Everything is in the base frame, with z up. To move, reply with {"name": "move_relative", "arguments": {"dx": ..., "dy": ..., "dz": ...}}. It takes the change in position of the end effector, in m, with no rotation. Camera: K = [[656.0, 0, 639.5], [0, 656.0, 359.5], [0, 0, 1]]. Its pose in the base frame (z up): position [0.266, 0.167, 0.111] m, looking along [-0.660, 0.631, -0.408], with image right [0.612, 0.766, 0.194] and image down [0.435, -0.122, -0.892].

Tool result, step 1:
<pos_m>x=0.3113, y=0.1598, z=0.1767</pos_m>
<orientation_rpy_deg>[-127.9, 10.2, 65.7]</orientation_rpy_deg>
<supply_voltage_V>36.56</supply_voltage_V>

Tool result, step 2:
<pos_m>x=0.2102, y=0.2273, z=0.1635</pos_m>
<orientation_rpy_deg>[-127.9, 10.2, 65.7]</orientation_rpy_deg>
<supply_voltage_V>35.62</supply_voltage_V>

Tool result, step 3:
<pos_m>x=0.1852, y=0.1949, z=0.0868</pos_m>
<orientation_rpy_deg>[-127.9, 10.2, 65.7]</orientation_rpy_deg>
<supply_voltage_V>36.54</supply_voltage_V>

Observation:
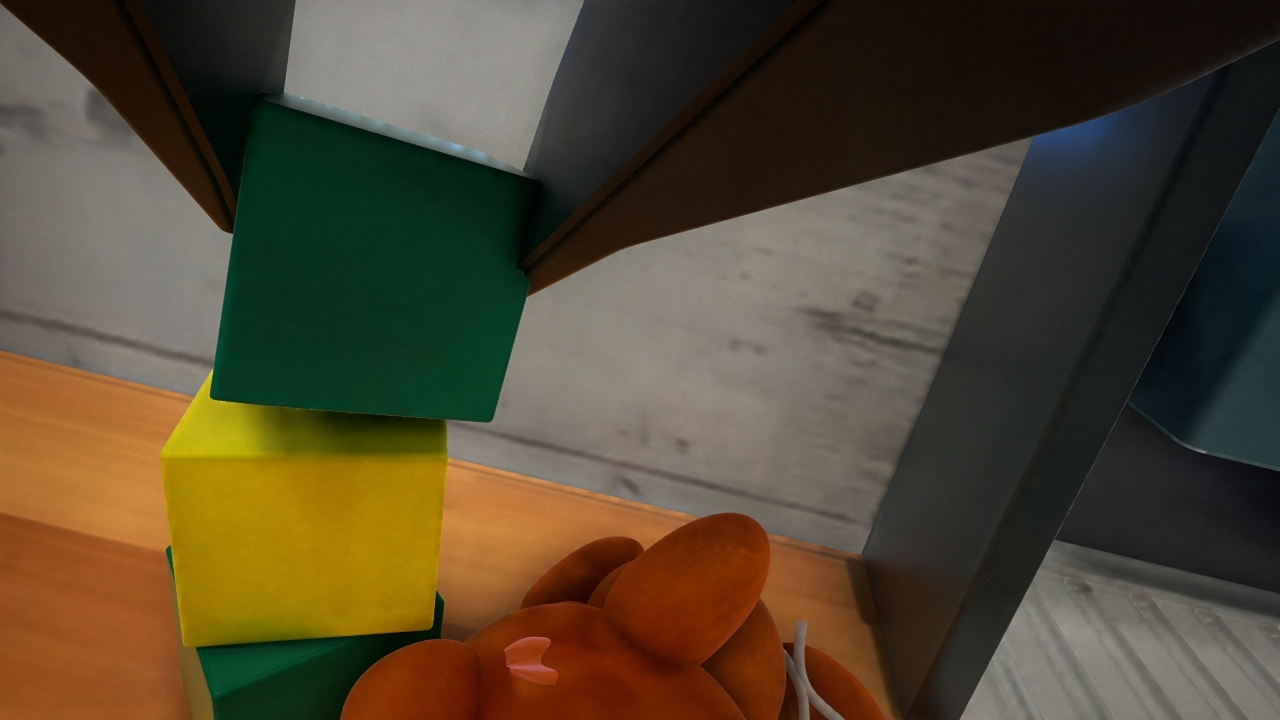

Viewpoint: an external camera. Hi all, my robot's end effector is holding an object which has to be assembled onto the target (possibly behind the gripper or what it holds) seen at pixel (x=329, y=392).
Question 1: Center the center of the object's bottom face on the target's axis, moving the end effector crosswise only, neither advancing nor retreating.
{"name": "move_relative", "arguments": {"dx": -0.0028, "dy": -0.0018, "dz": 0.0000}}
